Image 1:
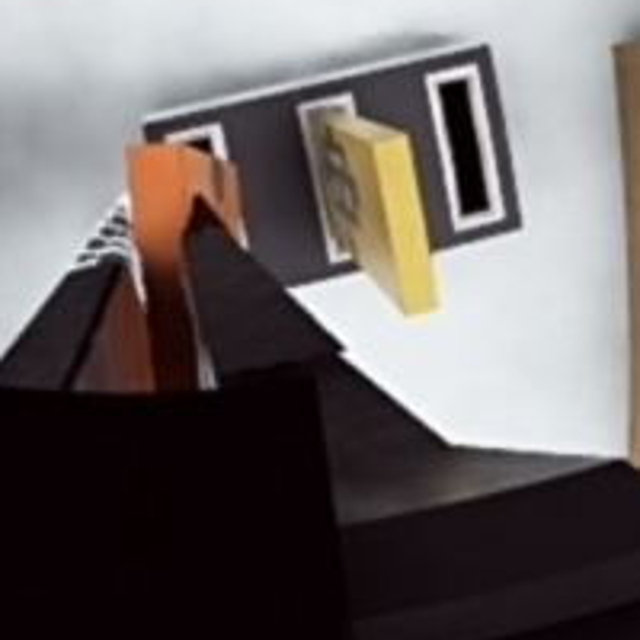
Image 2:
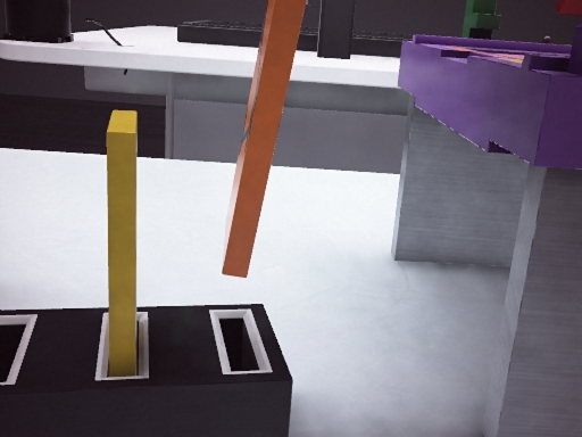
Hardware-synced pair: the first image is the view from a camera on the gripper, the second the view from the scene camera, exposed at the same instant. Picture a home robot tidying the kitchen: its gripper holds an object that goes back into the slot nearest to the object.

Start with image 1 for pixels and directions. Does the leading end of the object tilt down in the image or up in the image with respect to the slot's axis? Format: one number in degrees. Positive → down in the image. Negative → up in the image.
9
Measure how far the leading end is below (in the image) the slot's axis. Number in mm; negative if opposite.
2
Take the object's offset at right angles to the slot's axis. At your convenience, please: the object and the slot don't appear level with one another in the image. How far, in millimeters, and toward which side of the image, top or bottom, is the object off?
Toward the bottom, 2 mm
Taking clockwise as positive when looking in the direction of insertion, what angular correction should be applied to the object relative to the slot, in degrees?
-7°
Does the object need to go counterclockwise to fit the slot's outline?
Yes
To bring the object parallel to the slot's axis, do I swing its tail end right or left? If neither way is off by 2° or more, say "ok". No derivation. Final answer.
right
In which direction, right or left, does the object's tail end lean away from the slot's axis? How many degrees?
8° left
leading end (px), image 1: (226, 241)
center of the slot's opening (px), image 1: (210, 209)
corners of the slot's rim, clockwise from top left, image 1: (173, 141), (214, 132), (246, 276), (206, 285)
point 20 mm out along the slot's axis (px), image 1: (214, 224)
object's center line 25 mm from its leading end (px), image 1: (215, 248)
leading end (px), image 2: (235, 247)
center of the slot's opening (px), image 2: (238, 338)
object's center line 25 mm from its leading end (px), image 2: (250, 170)
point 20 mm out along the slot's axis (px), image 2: (241, 278)
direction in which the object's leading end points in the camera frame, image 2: [-0.21, 0.88, 0.43]
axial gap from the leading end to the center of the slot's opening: 29 mm
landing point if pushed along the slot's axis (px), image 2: (231, 334)
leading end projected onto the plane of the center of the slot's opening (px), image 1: (219, 218)
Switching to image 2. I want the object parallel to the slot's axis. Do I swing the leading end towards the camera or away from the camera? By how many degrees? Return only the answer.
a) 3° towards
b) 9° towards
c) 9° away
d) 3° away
b
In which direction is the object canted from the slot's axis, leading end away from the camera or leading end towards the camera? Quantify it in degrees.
9° away
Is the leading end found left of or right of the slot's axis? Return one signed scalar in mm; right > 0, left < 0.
-2
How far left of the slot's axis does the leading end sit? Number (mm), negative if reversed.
2
